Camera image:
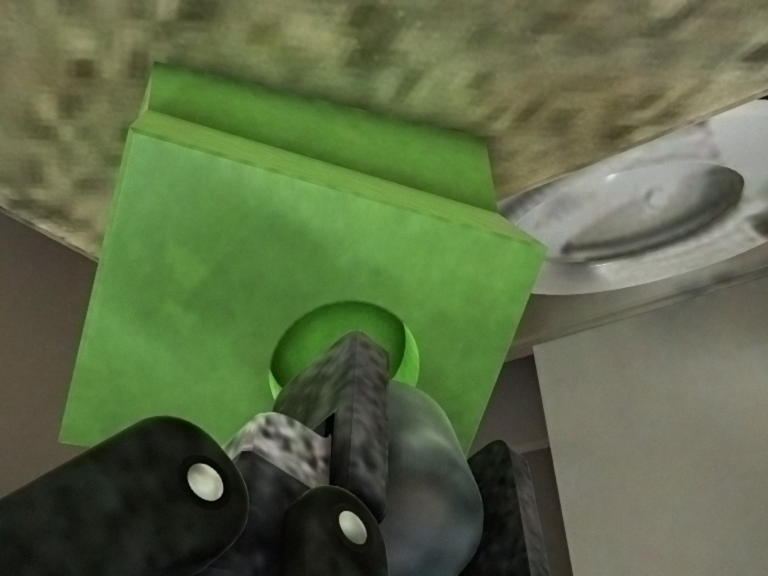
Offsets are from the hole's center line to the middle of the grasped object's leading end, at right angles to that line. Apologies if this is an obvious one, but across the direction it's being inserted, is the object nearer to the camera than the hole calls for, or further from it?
further

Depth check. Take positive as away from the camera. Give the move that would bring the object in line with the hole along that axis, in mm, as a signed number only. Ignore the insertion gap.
-2.9

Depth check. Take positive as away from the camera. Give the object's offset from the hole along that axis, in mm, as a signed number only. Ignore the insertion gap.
+2.9

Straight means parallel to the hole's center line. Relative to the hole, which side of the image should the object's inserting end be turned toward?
Left
